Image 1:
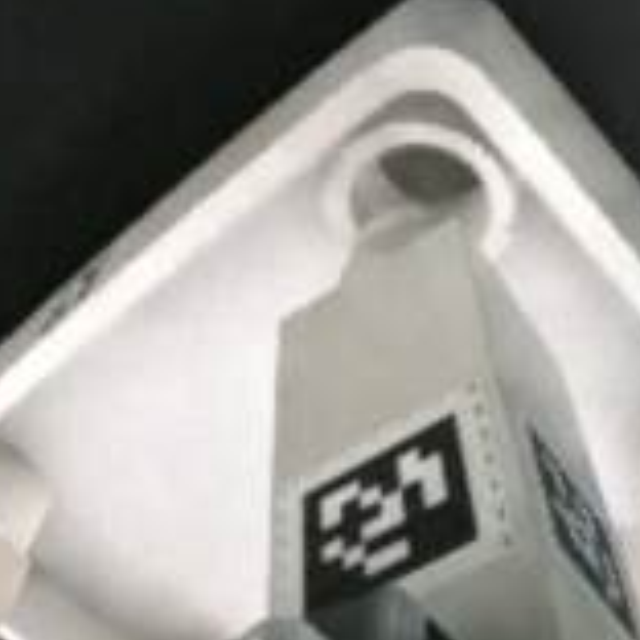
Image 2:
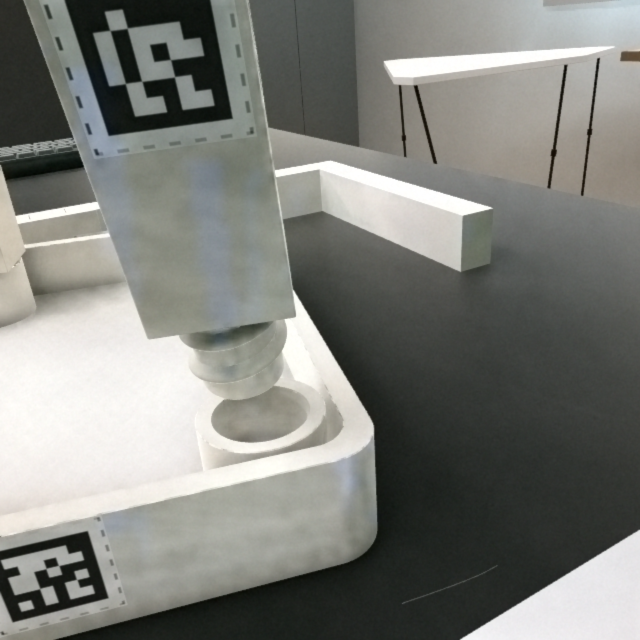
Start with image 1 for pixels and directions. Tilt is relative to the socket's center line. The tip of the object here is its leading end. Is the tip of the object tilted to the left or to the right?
The tip is tilted to the left.
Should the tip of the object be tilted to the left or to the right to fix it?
The tip should be tilted to the right.
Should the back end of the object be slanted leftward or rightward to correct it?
It should be slanted leftward.
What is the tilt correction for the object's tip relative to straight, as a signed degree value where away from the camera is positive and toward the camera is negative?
-7°
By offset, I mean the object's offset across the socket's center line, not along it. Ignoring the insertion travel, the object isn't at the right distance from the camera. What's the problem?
It's too far from the camera.
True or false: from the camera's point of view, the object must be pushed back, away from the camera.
False
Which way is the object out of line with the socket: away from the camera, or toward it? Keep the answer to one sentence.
It is out of line away from the camera.
